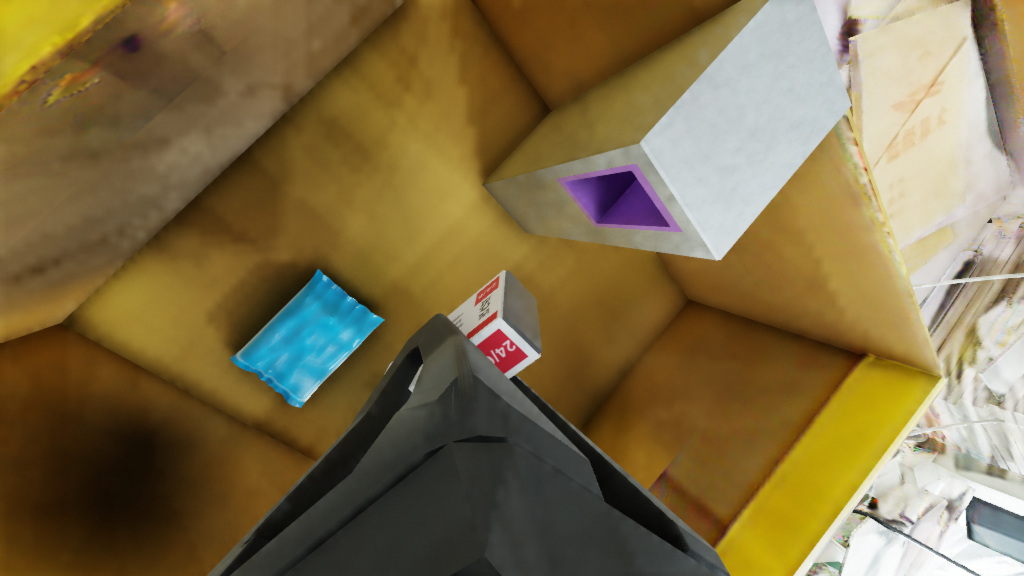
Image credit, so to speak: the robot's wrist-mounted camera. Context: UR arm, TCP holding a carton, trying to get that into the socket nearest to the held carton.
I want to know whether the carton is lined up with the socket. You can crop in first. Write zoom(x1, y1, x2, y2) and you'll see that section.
zoom(340, 60, 810, 530)
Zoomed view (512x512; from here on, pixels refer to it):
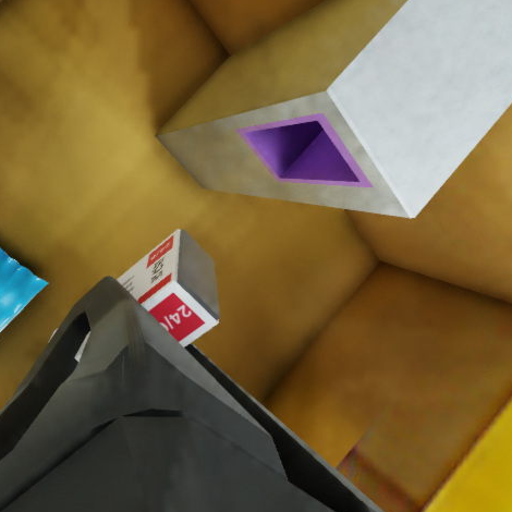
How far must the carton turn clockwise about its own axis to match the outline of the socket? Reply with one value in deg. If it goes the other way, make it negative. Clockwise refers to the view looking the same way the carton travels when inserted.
4.1
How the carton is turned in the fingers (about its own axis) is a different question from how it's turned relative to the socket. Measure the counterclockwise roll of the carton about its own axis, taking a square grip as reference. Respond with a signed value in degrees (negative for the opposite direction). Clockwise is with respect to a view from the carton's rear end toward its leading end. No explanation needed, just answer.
8.1
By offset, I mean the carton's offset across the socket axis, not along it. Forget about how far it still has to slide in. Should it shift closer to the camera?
Yes
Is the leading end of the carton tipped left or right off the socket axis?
right
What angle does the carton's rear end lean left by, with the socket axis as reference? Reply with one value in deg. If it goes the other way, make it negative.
9.7
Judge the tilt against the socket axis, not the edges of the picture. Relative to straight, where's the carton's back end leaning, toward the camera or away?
It's leaning away from the camera.
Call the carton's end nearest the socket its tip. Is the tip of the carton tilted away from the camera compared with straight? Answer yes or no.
no
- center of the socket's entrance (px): x=295, y=154
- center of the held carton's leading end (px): x=199, y=268
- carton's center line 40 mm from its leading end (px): x=90, y=352
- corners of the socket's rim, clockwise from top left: x=243, y=132, x=317, y=120, x=360, y=182, x=279, y=178
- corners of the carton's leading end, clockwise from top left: x=181, y=225, x=215, y=261, x=222, y=320, x=178, y=277
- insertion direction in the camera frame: [0.67, -0.74, 0.09]
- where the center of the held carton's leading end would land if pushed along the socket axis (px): x=291, y=166
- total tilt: 23.8°
